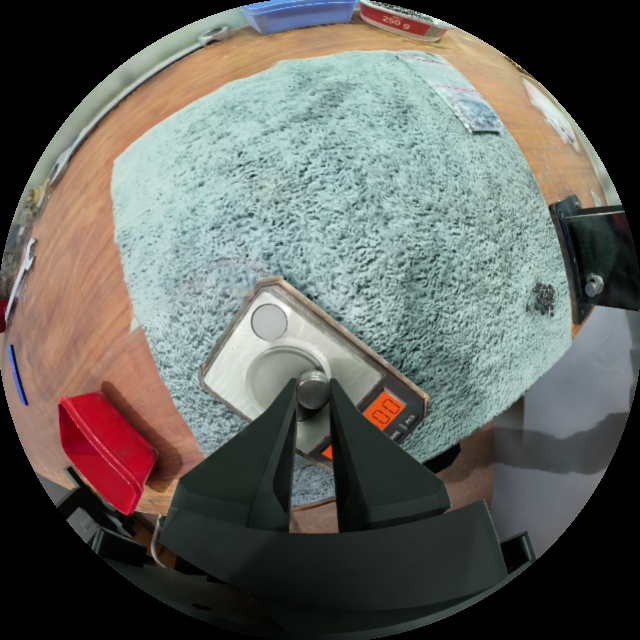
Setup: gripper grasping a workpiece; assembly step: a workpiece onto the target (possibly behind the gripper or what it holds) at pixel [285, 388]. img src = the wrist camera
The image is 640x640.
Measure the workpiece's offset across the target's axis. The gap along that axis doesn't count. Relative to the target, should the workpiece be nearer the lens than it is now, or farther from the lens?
Farther
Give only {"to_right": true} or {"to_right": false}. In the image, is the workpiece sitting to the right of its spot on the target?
{"to_right": true}
